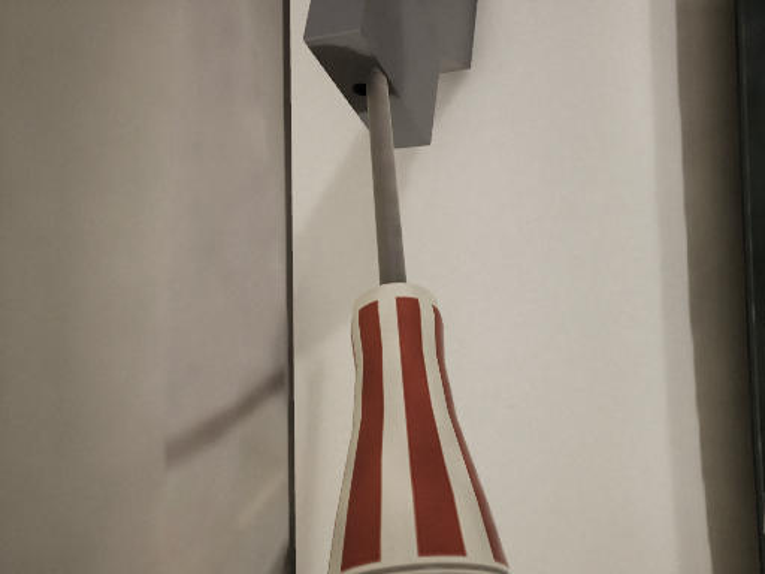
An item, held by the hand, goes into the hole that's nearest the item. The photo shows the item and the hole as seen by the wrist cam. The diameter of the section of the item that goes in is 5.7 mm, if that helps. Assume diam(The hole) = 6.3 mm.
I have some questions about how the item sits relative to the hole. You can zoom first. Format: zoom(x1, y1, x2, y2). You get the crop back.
zoom(250, 0, 460, 210)
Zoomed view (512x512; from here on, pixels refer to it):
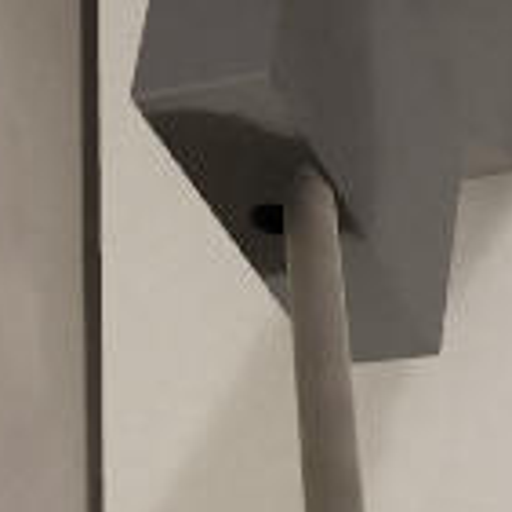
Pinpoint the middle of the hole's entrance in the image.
(275, 219)
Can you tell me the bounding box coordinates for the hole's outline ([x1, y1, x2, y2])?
[249, 203, 302, 235]
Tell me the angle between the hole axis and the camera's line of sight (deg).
56
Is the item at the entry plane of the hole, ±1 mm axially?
yes
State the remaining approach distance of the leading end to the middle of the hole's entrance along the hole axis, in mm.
0.7 mm
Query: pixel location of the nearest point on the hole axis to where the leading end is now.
(275, 224)
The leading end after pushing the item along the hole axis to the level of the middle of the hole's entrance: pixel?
(306, 155)
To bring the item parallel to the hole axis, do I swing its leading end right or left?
right
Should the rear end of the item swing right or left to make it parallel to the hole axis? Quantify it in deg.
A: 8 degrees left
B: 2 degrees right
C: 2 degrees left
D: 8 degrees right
A
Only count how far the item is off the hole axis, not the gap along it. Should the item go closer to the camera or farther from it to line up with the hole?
Farther
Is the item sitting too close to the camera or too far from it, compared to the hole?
Too close
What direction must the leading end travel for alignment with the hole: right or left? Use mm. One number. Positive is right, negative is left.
-2.3
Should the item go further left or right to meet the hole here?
left
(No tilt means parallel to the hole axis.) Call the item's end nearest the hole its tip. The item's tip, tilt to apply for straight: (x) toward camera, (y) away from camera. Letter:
x
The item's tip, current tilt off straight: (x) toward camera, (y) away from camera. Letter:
y
